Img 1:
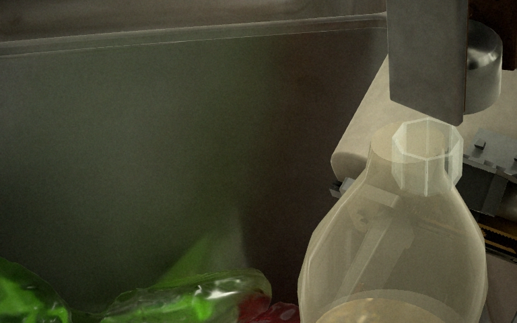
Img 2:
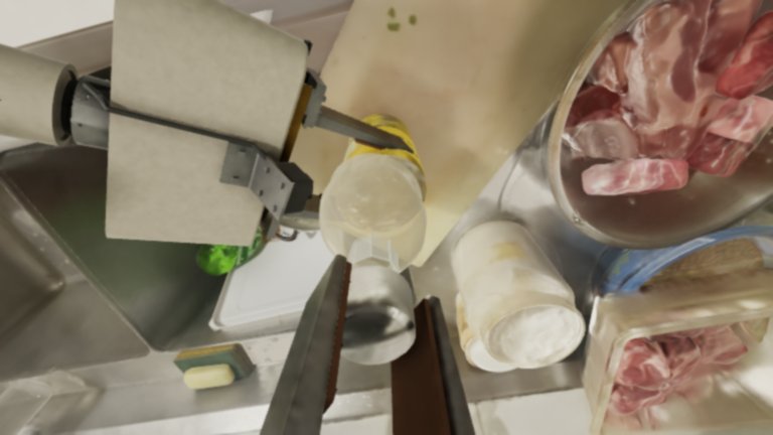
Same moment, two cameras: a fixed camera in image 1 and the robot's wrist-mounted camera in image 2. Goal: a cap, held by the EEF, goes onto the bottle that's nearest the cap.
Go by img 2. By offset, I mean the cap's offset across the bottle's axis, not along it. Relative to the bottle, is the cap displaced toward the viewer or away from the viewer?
Toward the viewer
